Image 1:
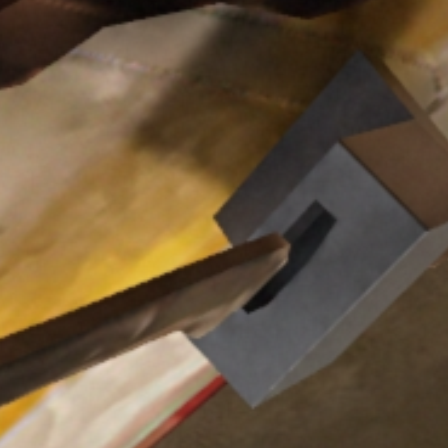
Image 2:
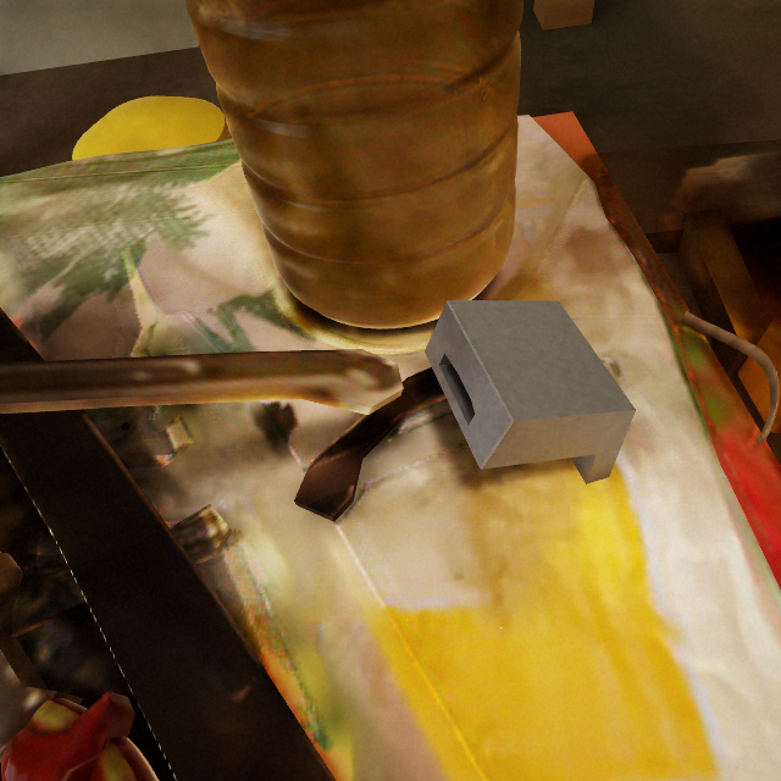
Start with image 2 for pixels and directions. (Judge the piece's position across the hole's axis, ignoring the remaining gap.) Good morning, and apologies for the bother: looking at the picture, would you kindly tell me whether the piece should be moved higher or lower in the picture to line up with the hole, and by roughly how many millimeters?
Lower, by 3 mm
